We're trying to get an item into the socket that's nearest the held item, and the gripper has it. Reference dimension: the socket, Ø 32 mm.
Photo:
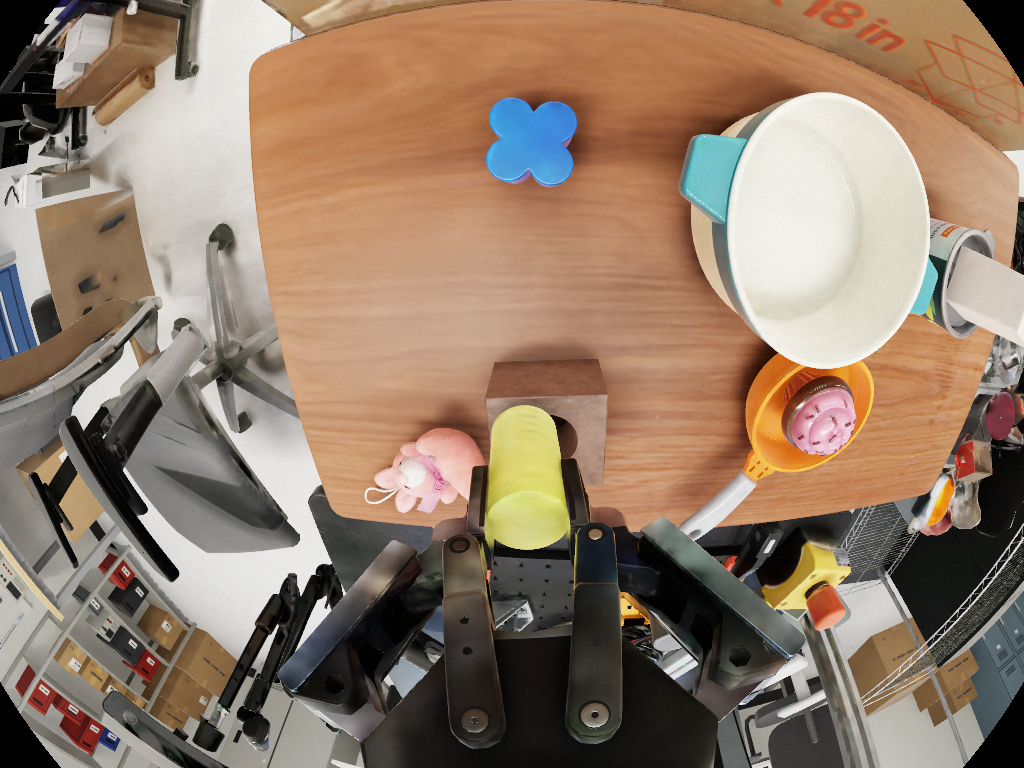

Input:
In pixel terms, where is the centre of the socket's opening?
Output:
[545, 441]

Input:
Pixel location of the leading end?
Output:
[524, 432]

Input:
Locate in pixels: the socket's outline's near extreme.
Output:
[547, 414]

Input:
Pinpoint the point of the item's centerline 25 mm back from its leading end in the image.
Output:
[525, 466]

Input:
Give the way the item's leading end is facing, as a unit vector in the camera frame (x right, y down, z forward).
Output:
[0.00, -0.46, 0.89]

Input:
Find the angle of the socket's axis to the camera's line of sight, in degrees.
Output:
35

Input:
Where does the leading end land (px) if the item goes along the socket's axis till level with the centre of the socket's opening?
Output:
[525, 421]

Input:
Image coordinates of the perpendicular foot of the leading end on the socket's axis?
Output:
[545, 452]

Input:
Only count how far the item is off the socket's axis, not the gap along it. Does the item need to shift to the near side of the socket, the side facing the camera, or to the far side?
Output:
far

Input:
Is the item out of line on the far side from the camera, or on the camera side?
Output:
On the camera side, 11 mm.

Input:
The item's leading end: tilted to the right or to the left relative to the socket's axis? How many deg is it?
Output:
4° left

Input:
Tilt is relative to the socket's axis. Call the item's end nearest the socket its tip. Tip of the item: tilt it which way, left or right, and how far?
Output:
4° to the right

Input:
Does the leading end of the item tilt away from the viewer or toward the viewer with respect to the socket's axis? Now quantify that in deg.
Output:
0°
